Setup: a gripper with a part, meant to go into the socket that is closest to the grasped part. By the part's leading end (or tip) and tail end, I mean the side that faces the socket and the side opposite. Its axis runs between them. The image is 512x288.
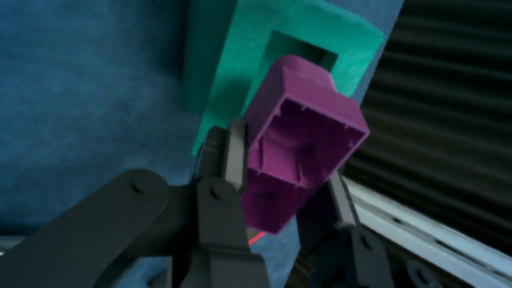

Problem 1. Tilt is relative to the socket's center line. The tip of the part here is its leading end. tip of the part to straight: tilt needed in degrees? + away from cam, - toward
+7°

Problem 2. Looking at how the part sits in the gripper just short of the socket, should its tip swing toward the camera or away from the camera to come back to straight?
Its tip should swing 7° away from the camera.

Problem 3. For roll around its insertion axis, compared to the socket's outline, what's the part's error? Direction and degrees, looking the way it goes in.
Clockwise 6°

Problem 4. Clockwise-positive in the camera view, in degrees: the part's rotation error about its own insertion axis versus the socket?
6°

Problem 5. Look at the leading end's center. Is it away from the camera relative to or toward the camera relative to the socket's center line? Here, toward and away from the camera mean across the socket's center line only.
toward

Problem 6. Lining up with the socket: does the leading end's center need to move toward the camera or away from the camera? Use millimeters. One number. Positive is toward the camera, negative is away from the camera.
-1.9
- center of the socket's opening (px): (279, 102)
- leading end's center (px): (276, 117)
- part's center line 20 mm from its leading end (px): (277, 146)
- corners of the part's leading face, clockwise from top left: (280, 47), (341, 76), (272, 170), (222, 152)
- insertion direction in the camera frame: [0.02, -0.52, 0.85]
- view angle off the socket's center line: 24°
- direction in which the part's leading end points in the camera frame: [0.02, -0.63, 0.78]
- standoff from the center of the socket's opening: 19.7 mm
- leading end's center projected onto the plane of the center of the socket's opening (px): (274, 100)
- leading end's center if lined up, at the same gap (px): (281, 121)
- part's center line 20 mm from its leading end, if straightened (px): (277, 141)
